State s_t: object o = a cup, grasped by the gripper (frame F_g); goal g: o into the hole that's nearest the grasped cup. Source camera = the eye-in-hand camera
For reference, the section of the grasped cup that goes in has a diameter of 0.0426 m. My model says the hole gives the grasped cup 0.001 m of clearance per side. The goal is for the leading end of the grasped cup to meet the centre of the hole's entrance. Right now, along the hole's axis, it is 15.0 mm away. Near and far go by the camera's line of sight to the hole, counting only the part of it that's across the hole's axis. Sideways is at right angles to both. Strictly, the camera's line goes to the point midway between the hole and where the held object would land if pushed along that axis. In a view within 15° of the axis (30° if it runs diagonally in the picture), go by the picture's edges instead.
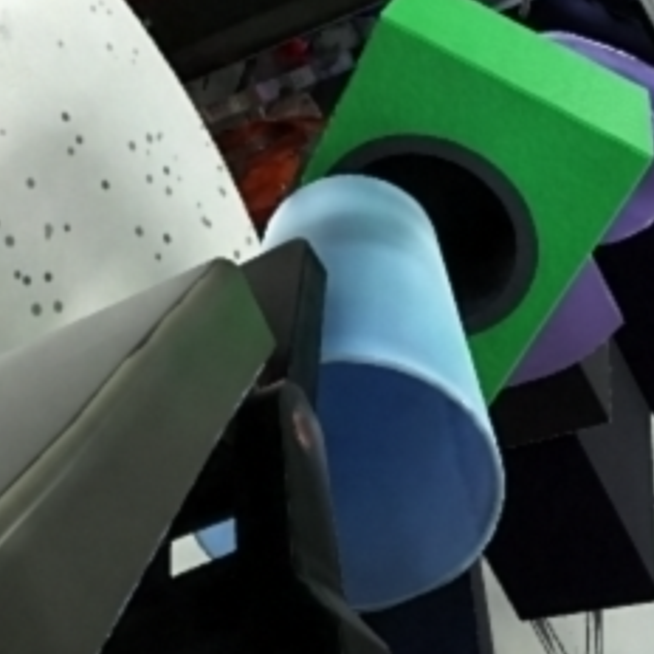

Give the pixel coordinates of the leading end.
[350, 250]
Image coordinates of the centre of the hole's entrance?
[420, 240]
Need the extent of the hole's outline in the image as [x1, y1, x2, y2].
[330, 153, 517, 322]
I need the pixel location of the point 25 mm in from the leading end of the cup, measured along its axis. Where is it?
[347, 321]
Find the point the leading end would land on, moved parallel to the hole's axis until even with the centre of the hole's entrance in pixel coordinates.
[368, 217]
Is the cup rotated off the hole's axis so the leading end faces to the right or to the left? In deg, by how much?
14° left
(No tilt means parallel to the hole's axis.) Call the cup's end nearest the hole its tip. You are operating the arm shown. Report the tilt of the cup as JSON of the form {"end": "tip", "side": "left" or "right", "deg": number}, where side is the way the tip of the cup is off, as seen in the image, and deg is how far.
{"end": "tip", "side": "left", "deg": 14}
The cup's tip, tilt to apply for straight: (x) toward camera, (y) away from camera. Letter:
x
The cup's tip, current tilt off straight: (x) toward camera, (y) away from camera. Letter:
y
